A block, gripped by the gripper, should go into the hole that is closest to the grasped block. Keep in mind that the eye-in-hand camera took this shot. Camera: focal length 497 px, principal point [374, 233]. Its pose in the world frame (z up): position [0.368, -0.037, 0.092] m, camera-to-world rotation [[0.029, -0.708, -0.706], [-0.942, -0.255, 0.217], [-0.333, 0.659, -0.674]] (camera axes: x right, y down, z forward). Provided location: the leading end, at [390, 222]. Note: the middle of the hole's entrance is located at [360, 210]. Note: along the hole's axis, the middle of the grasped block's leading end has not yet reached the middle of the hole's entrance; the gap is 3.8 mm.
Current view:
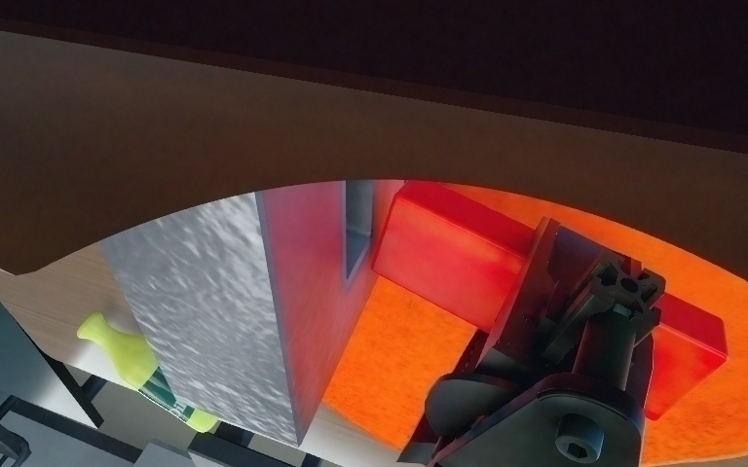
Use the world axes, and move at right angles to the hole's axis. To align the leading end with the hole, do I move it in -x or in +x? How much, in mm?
+x, 16 mm

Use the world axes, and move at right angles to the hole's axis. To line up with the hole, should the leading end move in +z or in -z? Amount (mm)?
+z, 15 mm

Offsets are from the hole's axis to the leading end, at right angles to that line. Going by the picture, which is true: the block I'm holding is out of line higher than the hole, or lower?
lower

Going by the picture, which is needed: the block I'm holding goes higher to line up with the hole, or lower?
higher

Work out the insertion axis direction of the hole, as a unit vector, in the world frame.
[0.00, 1.00, 0.00]

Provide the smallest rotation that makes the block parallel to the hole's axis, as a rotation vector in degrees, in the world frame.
[8, 0, 9]

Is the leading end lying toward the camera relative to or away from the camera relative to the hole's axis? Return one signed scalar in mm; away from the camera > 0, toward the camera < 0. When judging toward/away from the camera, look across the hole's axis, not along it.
+22

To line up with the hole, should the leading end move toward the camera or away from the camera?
Toward

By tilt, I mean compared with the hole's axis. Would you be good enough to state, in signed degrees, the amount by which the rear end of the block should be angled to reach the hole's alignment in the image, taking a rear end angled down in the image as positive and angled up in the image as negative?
-11.9°

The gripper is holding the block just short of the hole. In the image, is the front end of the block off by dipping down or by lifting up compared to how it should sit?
up

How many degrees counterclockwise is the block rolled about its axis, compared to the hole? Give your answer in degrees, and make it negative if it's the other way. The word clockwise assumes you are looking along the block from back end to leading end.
-7.9

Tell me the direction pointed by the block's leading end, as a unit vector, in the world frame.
[0.15, 0.98, -0.14]

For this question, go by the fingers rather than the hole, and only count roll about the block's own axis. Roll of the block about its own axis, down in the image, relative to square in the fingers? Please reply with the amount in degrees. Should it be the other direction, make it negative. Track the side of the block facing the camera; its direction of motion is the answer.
-7.6
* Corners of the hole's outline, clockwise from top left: [375, 132], [370, 234], [346, 281], [345, 177]
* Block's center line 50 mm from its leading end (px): [554, 304]
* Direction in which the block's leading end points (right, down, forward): [-0.87, -0.45, 0.20]
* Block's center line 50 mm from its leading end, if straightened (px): [568, 268]
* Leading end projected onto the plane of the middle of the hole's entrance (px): [378, 218]
